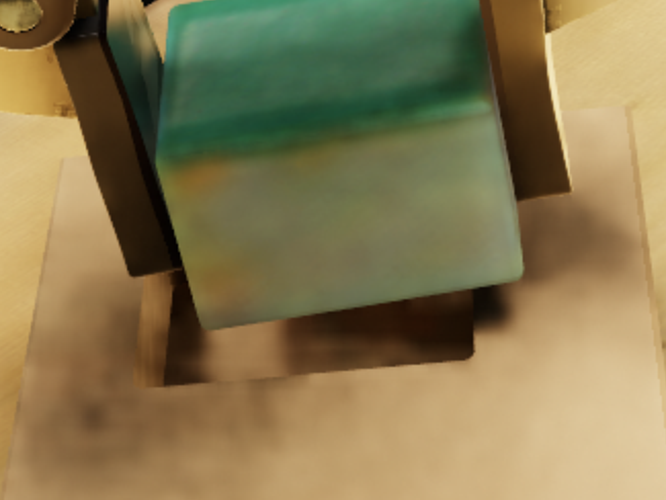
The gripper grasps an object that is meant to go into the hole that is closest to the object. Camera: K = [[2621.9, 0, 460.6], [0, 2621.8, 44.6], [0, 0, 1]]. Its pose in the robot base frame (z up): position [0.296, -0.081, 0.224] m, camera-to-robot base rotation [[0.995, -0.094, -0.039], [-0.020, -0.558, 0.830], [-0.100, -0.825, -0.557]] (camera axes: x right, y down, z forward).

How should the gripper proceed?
Tilt the object's upper end 3° right and 4° closer to the camera, pivoting on its leading end. Shift the object 7.7 mm left and 2.0 mm closer to the camera. Then guide it straight in.
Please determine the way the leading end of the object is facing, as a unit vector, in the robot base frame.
[0.07, -0.06, -1.00]
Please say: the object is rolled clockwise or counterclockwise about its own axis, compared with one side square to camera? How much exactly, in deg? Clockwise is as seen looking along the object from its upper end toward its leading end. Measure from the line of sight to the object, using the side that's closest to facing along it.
clockwise, 7°
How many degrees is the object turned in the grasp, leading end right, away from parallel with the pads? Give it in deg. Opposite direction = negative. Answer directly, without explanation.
0
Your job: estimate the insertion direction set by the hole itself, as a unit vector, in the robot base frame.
[0.00, 0.00, -1.00]
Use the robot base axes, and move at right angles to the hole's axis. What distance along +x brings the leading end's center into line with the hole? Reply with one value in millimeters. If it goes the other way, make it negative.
-7.5
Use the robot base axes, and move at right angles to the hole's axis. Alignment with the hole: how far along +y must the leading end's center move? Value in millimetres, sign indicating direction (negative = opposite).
-2.9
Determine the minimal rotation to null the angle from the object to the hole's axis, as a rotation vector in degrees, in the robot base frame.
[3, 4, 0]
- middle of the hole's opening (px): (306, 272)
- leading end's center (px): (361, 223)
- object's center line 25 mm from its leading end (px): (322, 55)
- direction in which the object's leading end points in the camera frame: [0.17, 0.85, 0.50]
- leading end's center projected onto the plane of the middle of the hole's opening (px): (365, 252)
